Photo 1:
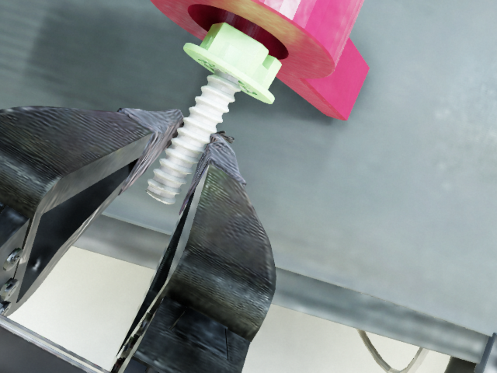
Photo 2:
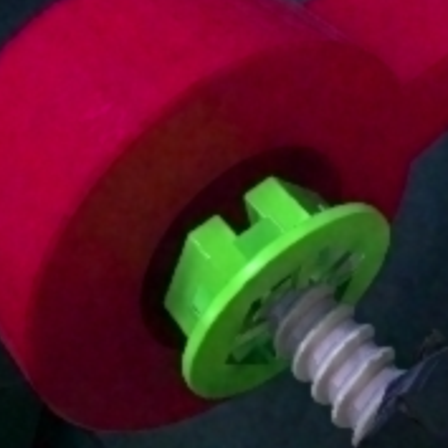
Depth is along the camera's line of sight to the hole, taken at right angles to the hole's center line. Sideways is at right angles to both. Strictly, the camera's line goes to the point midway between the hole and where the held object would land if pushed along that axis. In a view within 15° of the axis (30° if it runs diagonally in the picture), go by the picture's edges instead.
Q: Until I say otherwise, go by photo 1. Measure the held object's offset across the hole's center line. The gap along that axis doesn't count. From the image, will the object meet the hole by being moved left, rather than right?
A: Yes
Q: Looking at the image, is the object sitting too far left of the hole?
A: No
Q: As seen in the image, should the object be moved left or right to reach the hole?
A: Left
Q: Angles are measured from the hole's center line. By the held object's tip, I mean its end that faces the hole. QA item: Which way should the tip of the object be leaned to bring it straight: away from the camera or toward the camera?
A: The tip should be leaned 4° away from the camera.
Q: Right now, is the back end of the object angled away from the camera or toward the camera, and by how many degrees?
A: Away from the camera, 4 degrees
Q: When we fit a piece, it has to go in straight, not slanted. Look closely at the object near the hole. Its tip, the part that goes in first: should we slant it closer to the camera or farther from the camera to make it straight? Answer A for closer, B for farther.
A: B
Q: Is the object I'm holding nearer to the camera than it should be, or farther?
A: It's nearer than it should be.
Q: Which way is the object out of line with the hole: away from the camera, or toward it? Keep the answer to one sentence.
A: It is out of line toward the camera.
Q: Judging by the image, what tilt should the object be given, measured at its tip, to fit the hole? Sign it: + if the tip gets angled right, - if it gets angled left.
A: -8°
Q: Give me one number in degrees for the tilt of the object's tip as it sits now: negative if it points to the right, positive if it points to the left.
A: -8°
